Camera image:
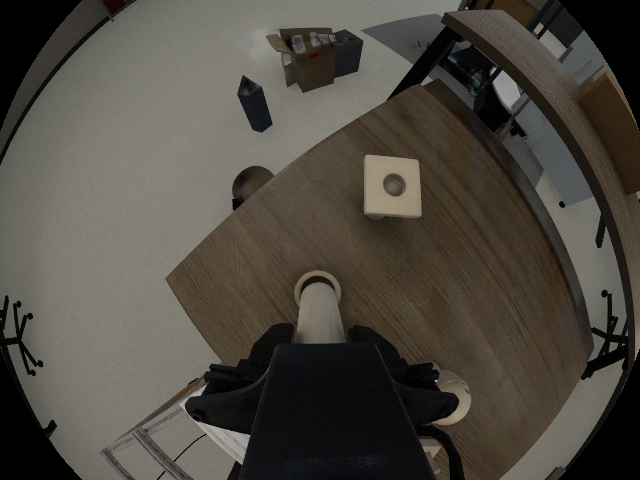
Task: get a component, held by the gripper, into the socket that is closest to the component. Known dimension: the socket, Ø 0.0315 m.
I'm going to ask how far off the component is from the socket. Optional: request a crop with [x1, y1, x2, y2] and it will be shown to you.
[250, 240, 370, 360]
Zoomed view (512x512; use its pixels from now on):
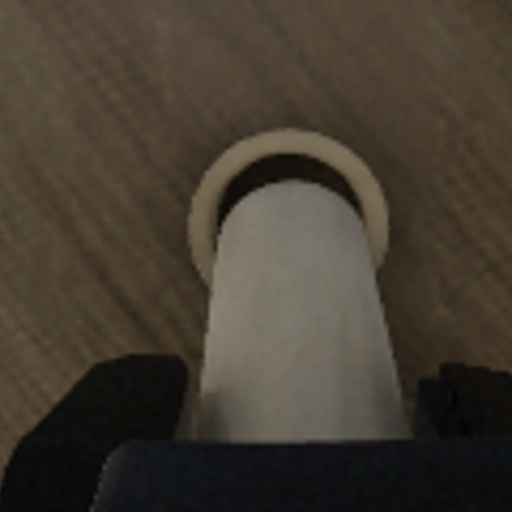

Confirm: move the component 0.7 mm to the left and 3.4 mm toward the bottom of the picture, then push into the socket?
Not yet. That move goes the wrong way. Swing the component's back end 2° to the left and 18° toward the top of the picture, pivoting on its leading end. Shift the component 0.7 mm to the left and 3.4 mm toward the top of the picture. Then guide it straight in.
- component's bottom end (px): [292, 250]
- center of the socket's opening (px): [288, 229]
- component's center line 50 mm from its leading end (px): [305, 381]
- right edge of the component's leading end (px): [366, 248]
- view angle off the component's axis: 24°
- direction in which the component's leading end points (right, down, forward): [-0.05, -0.17, 0.98]

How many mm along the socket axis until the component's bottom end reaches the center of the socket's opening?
Can't tell exactly when looking along the axis: about 1 to 22 mm. A look from the side would settle it.
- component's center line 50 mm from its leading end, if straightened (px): [291, 284]
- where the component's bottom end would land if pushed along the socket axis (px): [292, 245]
